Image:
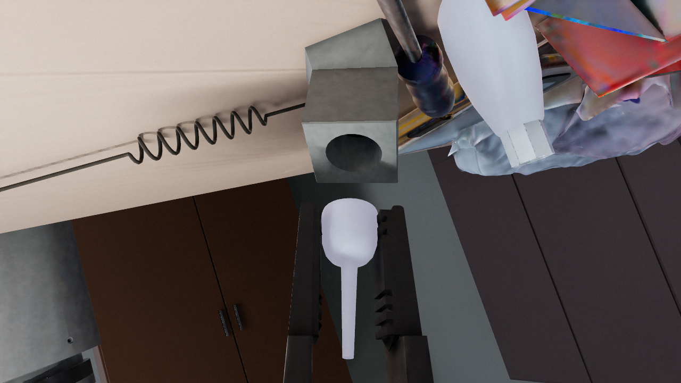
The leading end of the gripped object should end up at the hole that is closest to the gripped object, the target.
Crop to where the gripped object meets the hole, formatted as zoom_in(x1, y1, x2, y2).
zoom_in(180, 13, 550, 383)
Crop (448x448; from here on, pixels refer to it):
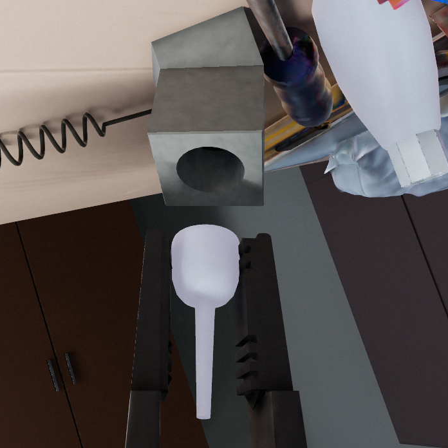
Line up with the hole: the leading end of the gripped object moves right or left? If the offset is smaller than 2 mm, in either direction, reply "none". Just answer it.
none
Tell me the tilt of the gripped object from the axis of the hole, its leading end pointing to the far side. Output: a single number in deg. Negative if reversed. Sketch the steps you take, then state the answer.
If it were straight, the gripped object would be seen about 56° from end-on
It's seen about 58° from end-on
Its back end leans 58 - 56 = 2° to the far side, so its leading end points to the near side
Final answer: -2
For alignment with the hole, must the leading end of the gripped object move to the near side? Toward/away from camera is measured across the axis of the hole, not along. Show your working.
Leading end at [205, 242], hole at [210, 170]
Gap along the axis ≈ 18.4 mm
Pushed straight in, it lands at [210, 189]
Its miss has a component of 18.9 px to the far side
Scale that way ≈ 2.3 px/mm
Offset = 18.9 / 2.3 = 8.2 mm
Final answer: yes
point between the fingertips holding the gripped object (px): [204, 245]
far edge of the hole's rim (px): [208, 192]
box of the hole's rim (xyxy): [176, 146, 244, 192]
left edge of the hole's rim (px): [176, 167]
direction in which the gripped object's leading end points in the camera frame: [0.02, -0.82, 0.57]
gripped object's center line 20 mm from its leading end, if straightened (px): [199, 310]
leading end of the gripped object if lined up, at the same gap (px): [205, 224]
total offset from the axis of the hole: 8.2 mm
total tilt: 4°
